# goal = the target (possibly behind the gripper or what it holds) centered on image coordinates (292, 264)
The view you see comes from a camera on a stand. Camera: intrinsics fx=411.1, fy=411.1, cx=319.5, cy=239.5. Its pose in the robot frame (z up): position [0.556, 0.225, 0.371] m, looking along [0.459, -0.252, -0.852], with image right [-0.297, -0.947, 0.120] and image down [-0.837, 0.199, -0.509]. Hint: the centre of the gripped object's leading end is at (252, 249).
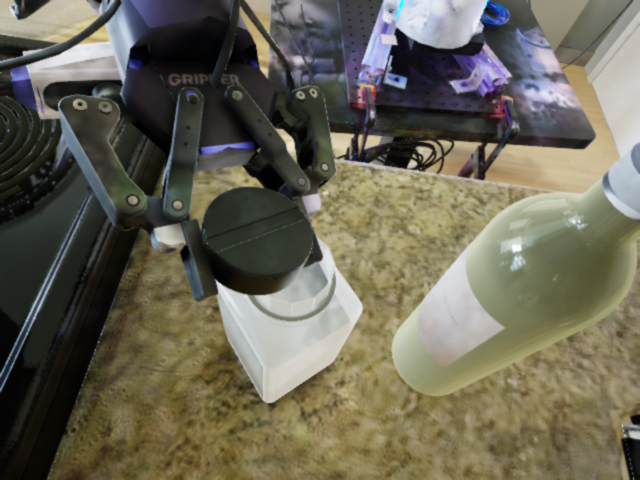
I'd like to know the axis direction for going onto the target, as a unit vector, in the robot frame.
[0.00, 0.00, -1.00]

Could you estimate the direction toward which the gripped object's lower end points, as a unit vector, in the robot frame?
[-0.05, 0.23, -0.97]

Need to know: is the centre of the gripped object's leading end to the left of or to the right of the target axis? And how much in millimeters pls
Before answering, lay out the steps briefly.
Lower end at (252, 249), target at (292, 264)
Gap along the axis ≈ 15.9 mm
Pushed straight on, it lands at (253, 263)
Its miss has a component of 39.1 px to the left
Scale that way ≈ 1.79 px/mm
Offset = 39.1 / 1.79 = 21.8 mm
So: left, 21.8 mm

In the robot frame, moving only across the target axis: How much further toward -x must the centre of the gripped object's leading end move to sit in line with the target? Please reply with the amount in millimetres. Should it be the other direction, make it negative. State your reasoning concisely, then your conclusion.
Move to the right ≈ 21.9 mm, along [-0.29, -0.96, 0.00]
Move further from the camera ≈ 0.3 mm, along [0.96, -0.29, 0.00]
x: 21.9 × -0.29 + 0.3 × 0.96 = -6.1 mm
So: 6.1

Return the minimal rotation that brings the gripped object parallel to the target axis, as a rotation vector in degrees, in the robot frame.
[-13, -3, 0]

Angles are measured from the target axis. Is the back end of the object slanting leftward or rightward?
It slants rightward.

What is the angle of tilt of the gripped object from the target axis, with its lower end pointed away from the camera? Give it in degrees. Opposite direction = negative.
-7

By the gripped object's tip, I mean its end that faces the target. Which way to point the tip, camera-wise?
Away from the camera.
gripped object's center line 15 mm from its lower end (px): (258, 232)
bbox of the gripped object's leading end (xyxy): [198, 209, 302, 295]
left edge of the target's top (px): (248, 262)
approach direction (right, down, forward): [-0.12, 0.51, 0.85]
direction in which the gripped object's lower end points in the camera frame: [-0.32, 0.58, 0.75]
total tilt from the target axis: 14 deg
